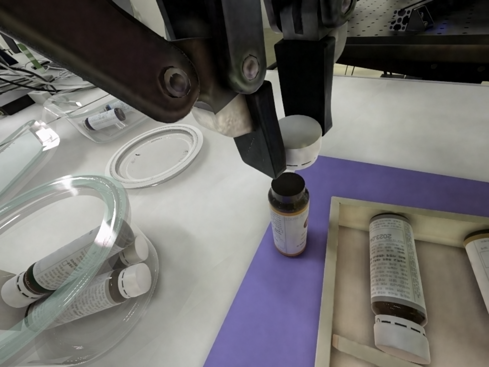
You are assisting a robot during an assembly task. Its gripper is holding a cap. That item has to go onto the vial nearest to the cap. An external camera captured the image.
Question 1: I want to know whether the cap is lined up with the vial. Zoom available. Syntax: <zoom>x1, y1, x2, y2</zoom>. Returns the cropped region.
<zoom>230, 110, 370, 250</zoom>
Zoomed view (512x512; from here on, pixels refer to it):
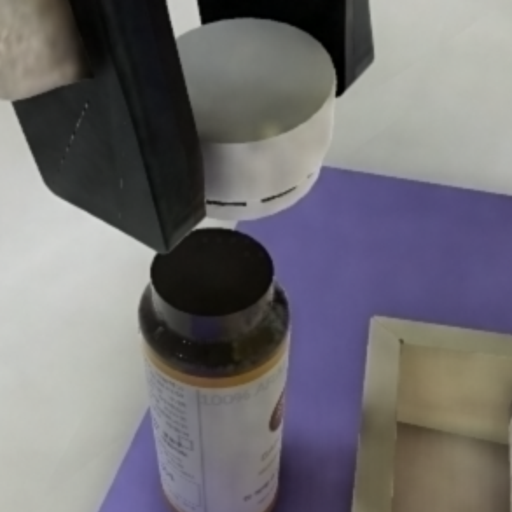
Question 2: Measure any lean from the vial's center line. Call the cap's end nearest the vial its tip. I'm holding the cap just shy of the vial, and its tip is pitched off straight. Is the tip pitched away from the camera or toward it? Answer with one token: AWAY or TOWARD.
AWAY
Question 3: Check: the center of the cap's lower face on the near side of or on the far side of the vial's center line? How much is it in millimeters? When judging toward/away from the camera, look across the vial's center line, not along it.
1.0 mm to the near side
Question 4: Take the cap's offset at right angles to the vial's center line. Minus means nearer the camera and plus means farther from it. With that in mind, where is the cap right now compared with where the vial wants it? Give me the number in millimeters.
-1.0 mm
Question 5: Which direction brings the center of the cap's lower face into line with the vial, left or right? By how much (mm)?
3.8 mm left
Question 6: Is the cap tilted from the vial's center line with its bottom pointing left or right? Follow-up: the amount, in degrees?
0 deg
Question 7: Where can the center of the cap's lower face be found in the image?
x=236, y=158
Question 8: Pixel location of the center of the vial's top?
x=210, y=269
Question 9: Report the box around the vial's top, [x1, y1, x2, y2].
[149, 227, 274, 316]
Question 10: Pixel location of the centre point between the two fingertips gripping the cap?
x=215, y=128
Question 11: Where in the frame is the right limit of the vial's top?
x=274, y=267
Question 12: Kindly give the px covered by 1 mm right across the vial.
6.8
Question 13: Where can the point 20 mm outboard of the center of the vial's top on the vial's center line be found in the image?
x=206, y=165
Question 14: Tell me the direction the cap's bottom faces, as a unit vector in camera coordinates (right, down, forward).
[0.20, 0.57, 0.80]
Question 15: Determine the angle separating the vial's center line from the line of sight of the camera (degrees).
43
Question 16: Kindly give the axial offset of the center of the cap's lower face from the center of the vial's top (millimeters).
21.8
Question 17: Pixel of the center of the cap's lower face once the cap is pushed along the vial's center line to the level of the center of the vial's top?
x=237, y=273
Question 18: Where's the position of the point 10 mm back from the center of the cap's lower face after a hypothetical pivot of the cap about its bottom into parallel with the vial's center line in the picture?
x=235, y=91
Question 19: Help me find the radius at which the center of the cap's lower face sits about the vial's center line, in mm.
3.9
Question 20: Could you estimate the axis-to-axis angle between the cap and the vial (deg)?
8
